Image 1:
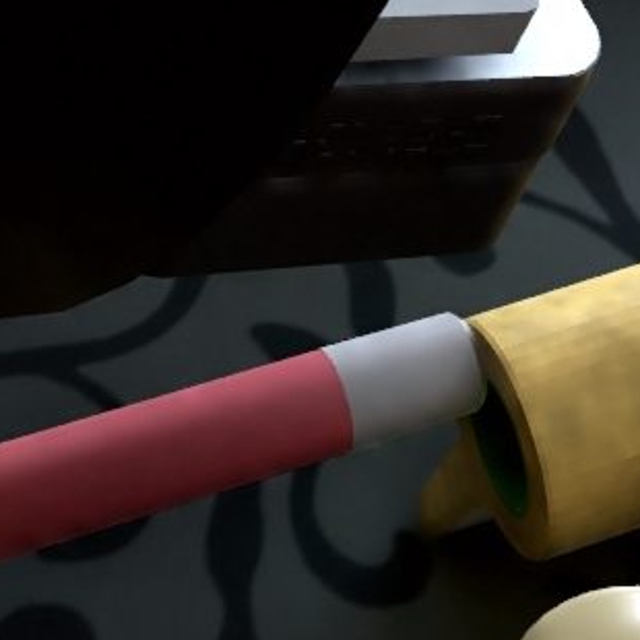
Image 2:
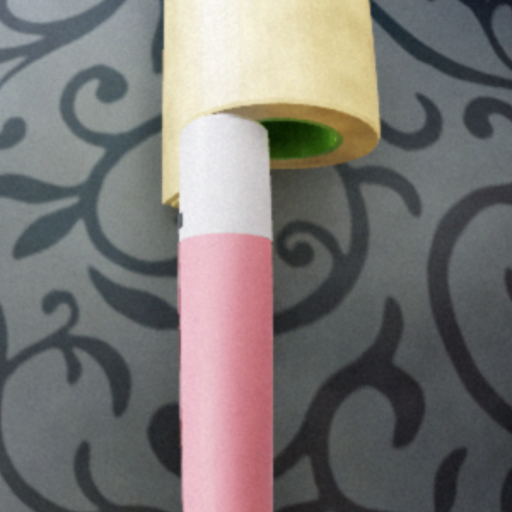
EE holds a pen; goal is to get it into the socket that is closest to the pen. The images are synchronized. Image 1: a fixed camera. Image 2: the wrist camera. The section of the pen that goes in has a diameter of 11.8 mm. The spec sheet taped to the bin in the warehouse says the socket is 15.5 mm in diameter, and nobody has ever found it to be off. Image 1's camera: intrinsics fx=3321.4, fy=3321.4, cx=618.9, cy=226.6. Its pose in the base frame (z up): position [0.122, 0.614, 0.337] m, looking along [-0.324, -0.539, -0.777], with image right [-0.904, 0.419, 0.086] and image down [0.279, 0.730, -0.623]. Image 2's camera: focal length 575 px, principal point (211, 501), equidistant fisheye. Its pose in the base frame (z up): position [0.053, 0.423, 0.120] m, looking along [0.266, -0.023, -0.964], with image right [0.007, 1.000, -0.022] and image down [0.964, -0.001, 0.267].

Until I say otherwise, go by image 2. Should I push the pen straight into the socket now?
No. Shift the pen 7 mm right and 6 mm away from the camera. Then guide it straight in.
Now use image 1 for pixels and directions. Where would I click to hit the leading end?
(469, 359)
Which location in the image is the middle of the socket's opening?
(497, 441)
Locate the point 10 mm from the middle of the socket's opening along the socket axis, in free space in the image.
(412, 469)
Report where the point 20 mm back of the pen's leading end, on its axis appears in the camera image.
(298, 411)
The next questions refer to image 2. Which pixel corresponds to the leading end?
(224, 127)
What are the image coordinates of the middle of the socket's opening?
(279, 140)
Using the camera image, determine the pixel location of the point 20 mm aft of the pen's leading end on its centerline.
(226, 273)
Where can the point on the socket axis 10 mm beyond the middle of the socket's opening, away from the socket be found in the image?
(281, 207)
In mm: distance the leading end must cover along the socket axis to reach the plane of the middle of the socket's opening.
0 mm
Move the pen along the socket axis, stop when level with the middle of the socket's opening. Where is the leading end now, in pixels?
(223, 125)
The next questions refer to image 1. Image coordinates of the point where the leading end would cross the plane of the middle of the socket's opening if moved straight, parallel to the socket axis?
(472, 358)
